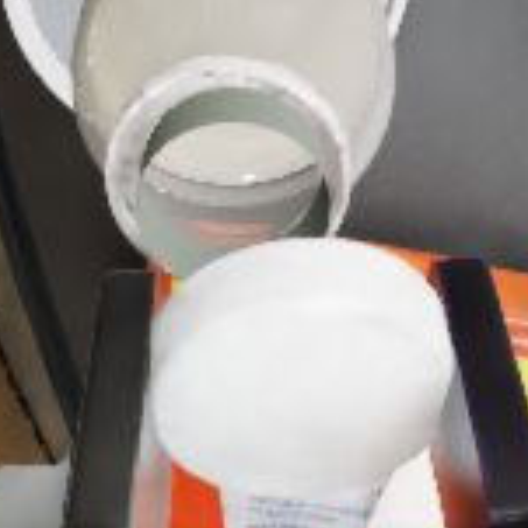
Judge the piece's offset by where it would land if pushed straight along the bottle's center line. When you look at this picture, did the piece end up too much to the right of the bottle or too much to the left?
right

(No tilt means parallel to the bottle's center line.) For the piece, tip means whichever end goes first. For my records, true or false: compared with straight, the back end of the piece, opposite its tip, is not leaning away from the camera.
False

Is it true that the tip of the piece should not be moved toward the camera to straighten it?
Yes

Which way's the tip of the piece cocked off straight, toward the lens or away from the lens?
Toward

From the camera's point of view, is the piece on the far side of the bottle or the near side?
The far side

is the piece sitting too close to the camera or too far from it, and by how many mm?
too far from the camera, 6.5 mm

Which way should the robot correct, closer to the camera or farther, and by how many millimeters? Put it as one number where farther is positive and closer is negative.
-6.5 mm
